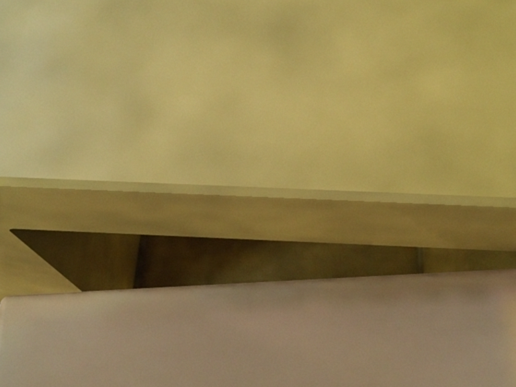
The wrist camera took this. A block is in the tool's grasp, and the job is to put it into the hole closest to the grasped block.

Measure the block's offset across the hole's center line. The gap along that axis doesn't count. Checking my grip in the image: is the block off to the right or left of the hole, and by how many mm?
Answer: Left, 1.0 mm
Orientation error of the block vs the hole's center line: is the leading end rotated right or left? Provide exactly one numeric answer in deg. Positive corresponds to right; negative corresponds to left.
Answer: -6.0
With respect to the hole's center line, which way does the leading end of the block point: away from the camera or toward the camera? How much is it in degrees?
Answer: 0.3 deg away
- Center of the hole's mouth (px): (274, 303)
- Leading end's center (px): (266, 330)
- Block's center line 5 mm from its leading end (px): (268, 364)
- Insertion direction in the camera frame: [0.06, -0.92, 0.39]
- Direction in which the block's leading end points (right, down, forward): [-0.05, -0.92, 0.39]
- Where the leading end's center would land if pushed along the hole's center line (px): (268, 300)
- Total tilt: 6.0 deg
